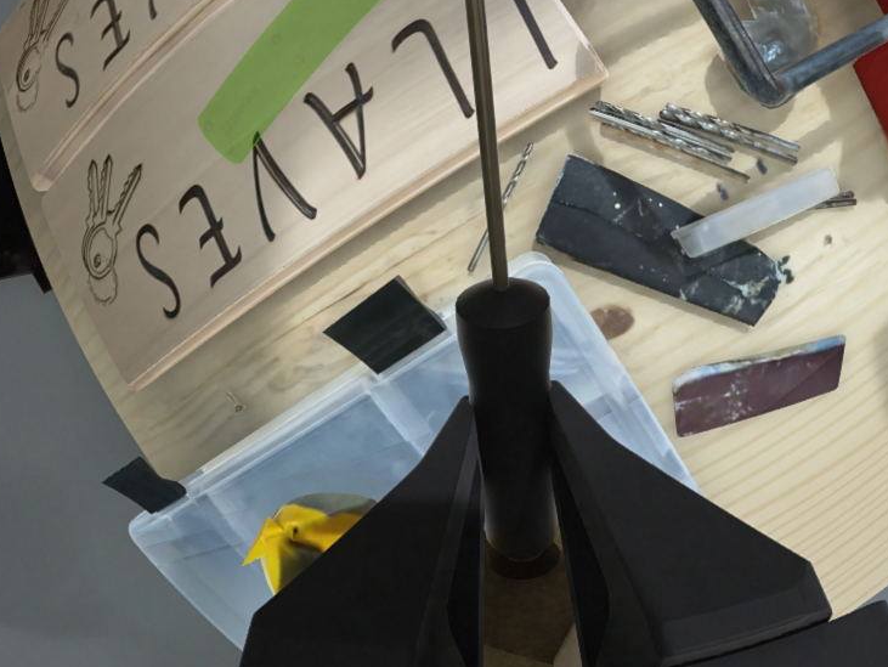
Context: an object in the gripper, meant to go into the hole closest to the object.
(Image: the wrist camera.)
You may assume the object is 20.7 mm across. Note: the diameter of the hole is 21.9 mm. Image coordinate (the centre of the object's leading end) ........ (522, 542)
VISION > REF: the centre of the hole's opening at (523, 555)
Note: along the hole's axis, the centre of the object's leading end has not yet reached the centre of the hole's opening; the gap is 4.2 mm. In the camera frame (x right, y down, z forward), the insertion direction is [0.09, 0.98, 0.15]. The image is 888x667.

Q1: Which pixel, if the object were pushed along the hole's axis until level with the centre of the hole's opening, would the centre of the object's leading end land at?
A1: (523, 552)
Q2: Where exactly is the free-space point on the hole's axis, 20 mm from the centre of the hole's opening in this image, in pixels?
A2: (519, 505)
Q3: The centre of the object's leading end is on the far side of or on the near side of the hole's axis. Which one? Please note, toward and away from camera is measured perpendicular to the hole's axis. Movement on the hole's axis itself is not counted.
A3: far side
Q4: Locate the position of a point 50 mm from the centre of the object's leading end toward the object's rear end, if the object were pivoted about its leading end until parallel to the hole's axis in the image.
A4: (510, 395)
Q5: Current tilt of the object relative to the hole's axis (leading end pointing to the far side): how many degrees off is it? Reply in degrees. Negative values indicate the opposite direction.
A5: 19
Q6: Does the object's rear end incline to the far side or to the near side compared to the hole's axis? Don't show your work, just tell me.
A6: near side
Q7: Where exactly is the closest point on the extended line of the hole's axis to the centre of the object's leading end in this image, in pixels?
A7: (522, 545)
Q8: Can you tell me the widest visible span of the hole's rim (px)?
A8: 73 px
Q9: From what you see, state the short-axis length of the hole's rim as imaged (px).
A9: 46 px
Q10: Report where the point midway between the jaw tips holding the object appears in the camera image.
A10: (511, 409)
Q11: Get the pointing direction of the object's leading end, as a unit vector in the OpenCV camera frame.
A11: [0.09, 0.88, 0.47]
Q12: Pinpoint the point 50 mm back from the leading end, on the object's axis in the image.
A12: (513, 435)
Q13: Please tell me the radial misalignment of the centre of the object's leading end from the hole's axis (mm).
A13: 1.6 mm
